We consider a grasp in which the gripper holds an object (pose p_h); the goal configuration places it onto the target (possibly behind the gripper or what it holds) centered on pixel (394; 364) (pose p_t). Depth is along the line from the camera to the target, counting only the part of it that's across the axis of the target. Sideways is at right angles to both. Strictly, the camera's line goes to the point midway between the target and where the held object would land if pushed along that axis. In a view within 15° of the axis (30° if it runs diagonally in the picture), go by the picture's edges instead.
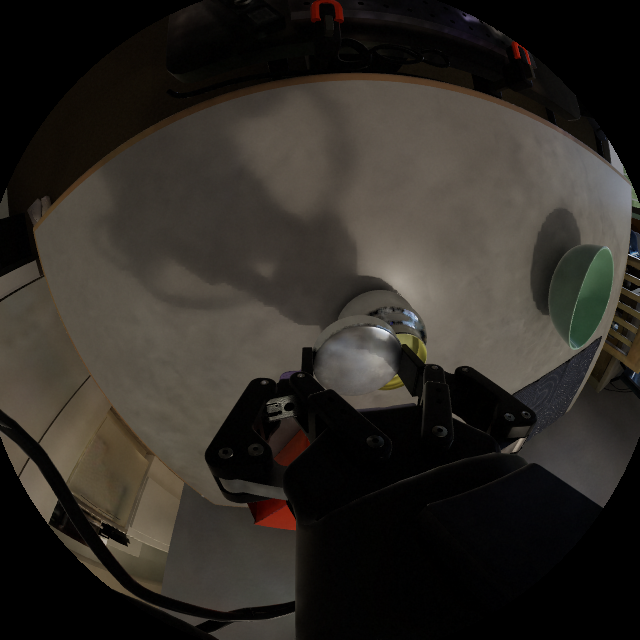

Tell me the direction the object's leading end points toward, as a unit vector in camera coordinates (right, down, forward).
[-0.05, -0.48, 0.88]

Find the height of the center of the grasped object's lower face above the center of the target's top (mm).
1.5 mm

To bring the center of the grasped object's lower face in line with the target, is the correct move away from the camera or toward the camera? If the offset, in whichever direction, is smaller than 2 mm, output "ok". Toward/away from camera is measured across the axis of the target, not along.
away

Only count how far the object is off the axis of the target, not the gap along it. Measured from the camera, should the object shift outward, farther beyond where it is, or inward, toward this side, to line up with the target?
Outward

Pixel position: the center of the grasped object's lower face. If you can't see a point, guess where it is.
x=356, y=353

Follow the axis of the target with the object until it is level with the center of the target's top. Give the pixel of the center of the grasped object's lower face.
x=355, y=352

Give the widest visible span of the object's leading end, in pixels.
87 px

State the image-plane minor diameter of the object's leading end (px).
68 px

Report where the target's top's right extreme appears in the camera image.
x=427, y=349

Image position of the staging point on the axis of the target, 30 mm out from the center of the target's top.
x=407, y=390
